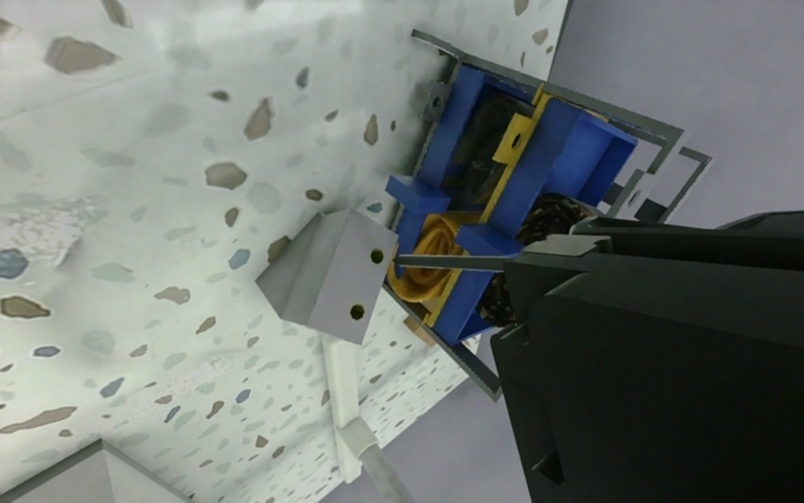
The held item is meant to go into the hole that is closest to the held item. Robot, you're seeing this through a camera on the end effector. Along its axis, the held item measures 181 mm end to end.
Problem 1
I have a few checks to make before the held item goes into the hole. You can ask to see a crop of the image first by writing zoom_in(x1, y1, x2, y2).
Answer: zoom_in(340, 210, 440, 310)
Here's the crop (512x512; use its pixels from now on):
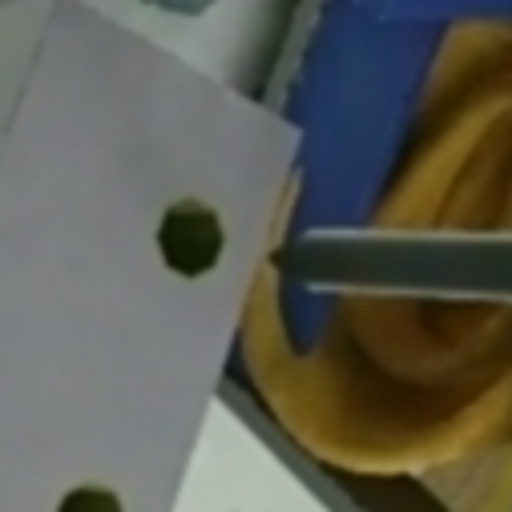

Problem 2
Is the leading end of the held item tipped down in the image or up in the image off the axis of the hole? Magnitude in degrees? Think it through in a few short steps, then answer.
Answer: Leading end at (273, 258)
30 mm back along its center line: (449, 264)
If it were straight, that would be at (443, 248)
The difference has a component of 16.6 px down in the image
At about 9.81 px/mm, that's 16.6 / 9.81 = 1.7 mm
Its rear end leans asin(1.7 / 30) = 3° that way, so its leading end points up in the image
=> up, 3°

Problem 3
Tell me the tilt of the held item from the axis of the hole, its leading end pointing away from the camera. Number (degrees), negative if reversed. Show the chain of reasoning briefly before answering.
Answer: If it were straight, the held item would be seen about 35° from end-on
It's seen about 37° from end-on
Its rear end leans 37 - 35 = 2° away from the camera, so its leading end points toward the camera
=> -2

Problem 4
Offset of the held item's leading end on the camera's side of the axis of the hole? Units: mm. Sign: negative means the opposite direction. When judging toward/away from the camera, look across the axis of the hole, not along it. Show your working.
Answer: Leading end at (273, 258), hole at (190, 237)
Gap along the axis ≈ 12.6 mm
Pushed straight in, it lands at (212, 261)
Its miss has a component of 19.9 px away from the camera
Scale that way ≈ 7.03 px/mm
Offset = 19.9 / 7.03 = 2.8 mm
=> -2.8
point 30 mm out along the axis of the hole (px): (344, 226)
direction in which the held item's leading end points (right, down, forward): [-0.62, 0.00, 0.79]
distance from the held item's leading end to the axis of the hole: 4.1 mm
